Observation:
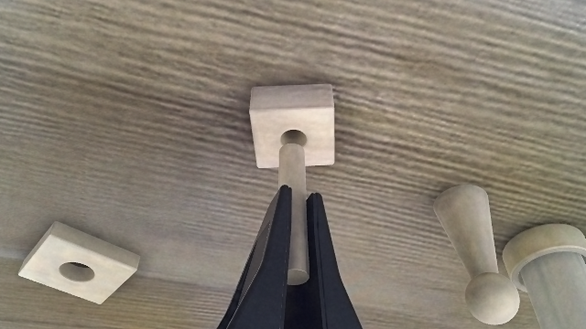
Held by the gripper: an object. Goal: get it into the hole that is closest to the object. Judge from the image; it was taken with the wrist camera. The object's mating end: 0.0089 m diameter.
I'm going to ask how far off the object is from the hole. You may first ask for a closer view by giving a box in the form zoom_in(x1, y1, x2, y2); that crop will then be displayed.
zoom_in(220, 70, 410, 260)
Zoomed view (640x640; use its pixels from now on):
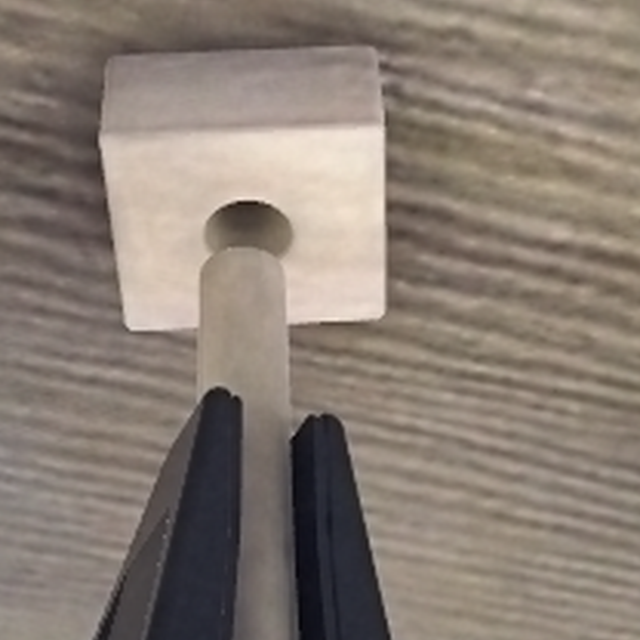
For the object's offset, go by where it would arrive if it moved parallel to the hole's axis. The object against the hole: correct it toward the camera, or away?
away
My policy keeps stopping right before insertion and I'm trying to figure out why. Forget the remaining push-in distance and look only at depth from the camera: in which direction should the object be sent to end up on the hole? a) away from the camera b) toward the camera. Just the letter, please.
a
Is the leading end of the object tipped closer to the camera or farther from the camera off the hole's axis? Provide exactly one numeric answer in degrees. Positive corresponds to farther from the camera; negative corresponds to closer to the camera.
-5
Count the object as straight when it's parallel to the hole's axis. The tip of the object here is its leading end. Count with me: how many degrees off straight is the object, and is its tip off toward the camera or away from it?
5 degrees, toward the camera.
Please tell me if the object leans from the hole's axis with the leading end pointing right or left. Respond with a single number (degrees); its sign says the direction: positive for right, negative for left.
-1
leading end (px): x=241, y=273
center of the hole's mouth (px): x=248, y=237
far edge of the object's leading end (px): x=242, y=302
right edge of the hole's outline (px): x=292, y=237
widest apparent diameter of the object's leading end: 86 px
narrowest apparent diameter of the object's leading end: 59 px
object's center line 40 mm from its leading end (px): x=248, y=612
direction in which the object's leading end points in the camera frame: [-0.02, -0.75, 0.66]
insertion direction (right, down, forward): [0.00, -0.69, 0.72]
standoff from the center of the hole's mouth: 13 mm
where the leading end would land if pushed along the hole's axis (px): x=241, y=189
